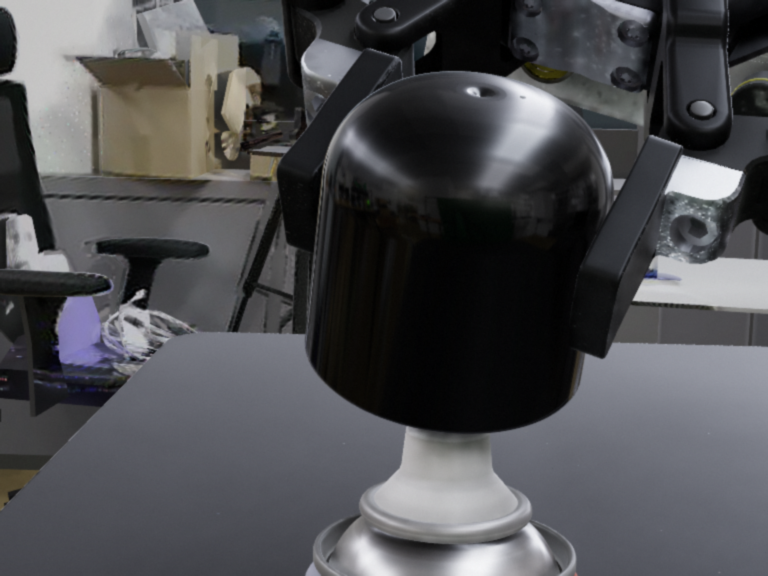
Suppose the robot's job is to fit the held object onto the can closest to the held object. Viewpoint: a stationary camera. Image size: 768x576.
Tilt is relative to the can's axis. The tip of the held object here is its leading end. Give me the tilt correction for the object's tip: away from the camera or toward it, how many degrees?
Toward the camera, 21°
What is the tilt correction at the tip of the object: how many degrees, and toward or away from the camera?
21° toward the camera
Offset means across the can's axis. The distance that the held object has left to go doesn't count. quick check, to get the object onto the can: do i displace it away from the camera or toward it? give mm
toward the camera, 10 mm
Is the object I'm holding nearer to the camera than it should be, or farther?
It's farther than it should be.
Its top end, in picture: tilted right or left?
right
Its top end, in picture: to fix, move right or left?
left
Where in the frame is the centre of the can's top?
(447, 424)
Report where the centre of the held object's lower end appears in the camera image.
(443, 351)
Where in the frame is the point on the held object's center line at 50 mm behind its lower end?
(479, 108)
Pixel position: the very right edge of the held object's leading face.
(580, 367)
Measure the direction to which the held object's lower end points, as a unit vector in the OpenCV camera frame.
[-0.10, 0.86, 0.50]
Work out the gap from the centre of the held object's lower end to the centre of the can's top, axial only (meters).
0.012 m
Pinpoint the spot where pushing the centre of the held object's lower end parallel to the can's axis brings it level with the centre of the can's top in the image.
(441, 411)
